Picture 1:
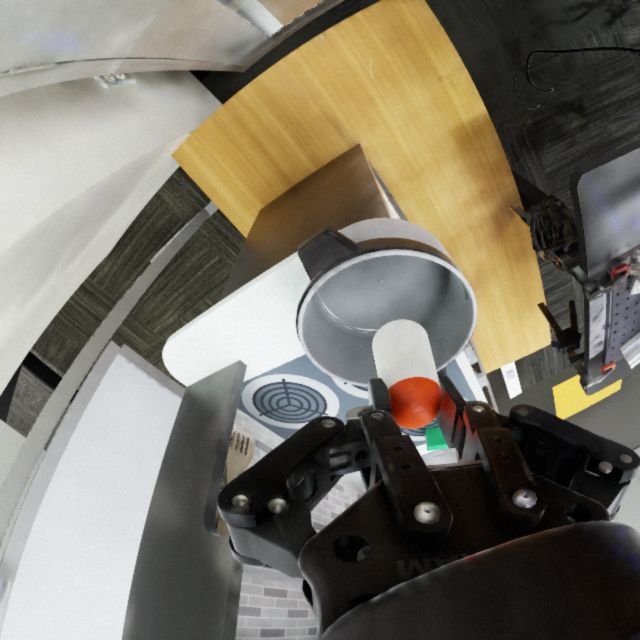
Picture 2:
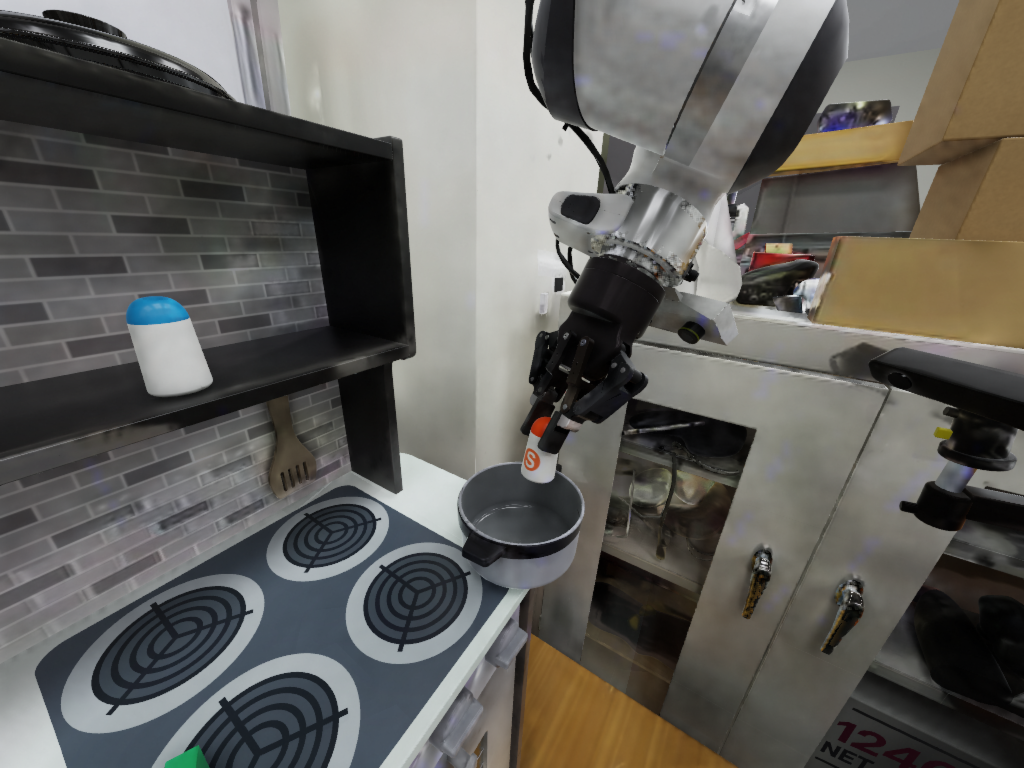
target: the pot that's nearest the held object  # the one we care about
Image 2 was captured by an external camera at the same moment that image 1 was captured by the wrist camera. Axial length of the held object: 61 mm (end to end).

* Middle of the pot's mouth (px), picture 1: (389, 332)
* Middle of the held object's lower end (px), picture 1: (399, 340)
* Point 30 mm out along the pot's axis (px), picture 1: (395, 366)
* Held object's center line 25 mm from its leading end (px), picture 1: (406, 369)
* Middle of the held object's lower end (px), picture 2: (537, 474)
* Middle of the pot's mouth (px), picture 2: (521, 497)
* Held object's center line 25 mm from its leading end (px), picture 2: (541, 452)
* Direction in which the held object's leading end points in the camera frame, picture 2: [-0.15, 0.94, 0.30]
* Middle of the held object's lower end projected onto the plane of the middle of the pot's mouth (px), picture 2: (535, 494)
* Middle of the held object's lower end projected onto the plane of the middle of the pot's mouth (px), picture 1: (394, 314)
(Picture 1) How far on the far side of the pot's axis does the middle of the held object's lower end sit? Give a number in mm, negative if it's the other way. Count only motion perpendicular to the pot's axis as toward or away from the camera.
-14.5
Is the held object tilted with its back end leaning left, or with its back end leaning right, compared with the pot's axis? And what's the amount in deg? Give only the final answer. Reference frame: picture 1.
1° right
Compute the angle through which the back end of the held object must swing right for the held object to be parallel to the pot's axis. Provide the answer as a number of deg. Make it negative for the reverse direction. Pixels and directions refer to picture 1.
-1
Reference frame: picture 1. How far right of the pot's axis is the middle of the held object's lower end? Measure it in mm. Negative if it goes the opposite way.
5.2
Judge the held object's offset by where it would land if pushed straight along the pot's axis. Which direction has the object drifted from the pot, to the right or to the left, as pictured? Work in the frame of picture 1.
It has drifted to the right.
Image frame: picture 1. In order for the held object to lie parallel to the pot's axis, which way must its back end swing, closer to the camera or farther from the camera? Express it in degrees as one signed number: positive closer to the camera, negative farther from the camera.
-8
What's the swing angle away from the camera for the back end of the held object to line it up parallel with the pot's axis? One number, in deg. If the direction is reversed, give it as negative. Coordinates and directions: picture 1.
8
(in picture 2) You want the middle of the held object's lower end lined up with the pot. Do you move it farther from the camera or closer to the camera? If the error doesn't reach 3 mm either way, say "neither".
Closer
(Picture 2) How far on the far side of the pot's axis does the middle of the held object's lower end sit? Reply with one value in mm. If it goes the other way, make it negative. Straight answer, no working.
6.1
